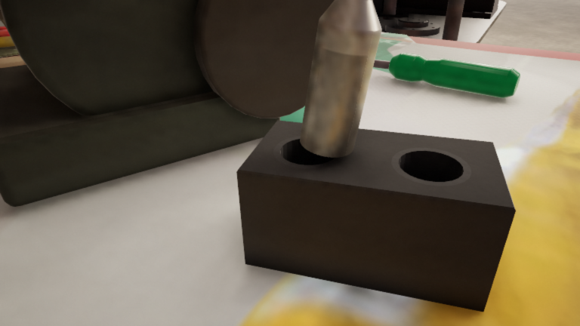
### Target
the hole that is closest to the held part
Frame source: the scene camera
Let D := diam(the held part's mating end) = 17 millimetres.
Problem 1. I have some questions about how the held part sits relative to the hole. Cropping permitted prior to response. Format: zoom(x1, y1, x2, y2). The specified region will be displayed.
zoom(180, 0, 420, 240)
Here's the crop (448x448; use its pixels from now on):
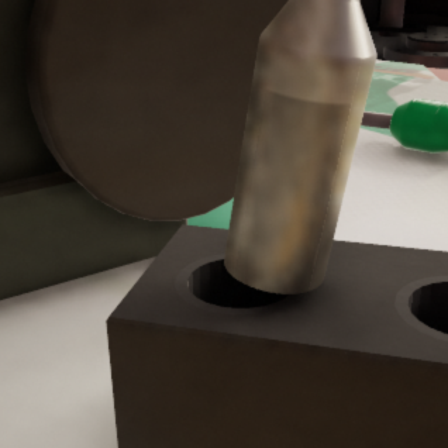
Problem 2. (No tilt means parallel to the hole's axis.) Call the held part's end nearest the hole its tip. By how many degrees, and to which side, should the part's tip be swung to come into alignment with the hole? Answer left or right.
8 degrees, right
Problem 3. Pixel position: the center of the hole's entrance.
[240, 281]
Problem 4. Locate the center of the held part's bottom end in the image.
[273, 270]
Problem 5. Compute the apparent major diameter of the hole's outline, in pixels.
107 px
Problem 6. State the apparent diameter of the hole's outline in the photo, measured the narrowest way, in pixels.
50 px
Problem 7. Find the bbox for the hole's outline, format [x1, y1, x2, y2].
[187, 257, 294, 308]
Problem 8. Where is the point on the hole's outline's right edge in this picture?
[295, 282]
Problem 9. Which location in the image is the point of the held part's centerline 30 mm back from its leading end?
[309, 89]
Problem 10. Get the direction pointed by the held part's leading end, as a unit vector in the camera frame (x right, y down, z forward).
[-0.13, 0.85, 0.51]
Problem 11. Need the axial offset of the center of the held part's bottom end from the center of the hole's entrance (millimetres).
2.9 mm
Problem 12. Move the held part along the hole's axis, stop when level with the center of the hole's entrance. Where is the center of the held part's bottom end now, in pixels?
[273, 285]
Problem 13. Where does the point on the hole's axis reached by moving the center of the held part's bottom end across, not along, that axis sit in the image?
[240, 266]
